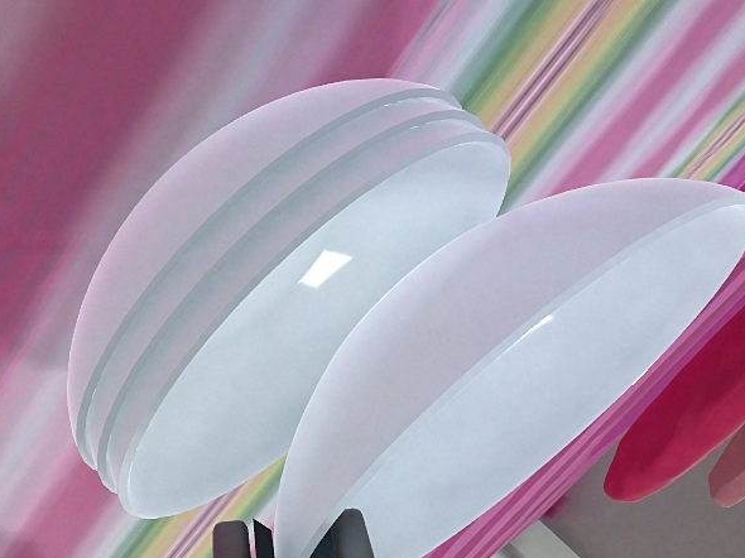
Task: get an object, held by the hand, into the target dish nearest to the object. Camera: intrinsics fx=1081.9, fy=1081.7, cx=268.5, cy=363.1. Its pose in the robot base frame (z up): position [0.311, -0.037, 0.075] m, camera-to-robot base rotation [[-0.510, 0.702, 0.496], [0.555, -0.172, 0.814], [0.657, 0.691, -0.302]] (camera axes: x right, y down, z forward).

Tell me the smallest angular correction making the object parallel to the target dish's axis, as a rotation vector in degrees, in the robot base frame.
[-5, -1, 0]
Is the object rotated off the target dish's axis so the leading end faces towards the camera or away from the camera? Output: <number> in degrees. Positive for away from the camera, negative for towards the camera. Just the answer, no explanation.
4.2
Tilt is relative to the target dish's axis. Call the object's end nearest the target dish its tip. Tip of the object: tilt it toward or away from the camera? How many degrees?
Toward, 4.2°
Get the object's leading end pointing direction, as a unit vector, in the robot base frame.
[-0.02, 0.09, -1.00]
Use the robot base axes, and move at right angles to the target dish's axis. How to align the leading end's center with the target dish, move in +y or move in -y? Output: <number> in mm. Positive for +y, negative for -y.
4.2
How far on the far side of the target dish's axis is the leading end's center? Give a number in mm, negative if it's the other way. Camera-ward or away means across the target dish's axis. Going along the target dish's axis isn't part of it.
-10.8
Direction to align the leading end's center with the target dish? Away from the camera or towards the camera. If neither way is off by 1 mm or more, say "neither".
Away
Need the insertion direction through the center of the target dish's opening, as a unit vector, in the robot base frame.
[0.00, 0.00, -1.00]
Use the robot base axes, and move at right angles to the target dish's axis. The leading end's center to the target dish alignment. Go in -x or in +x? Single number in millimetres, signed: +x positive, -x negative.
16.2
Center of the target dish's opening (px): (325, 341)
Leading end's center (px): (429, 319)
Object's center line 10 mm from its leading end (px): (477, 371)
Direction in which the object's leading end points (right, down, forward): [-0.59, -0.72, 0.36]
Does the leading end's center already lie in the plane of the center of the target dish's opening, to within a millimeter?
No
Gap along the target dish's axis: 11.6 mm
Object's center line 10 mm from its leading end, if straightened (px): (481, 369)
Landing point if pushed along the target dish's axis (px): (372, 264)
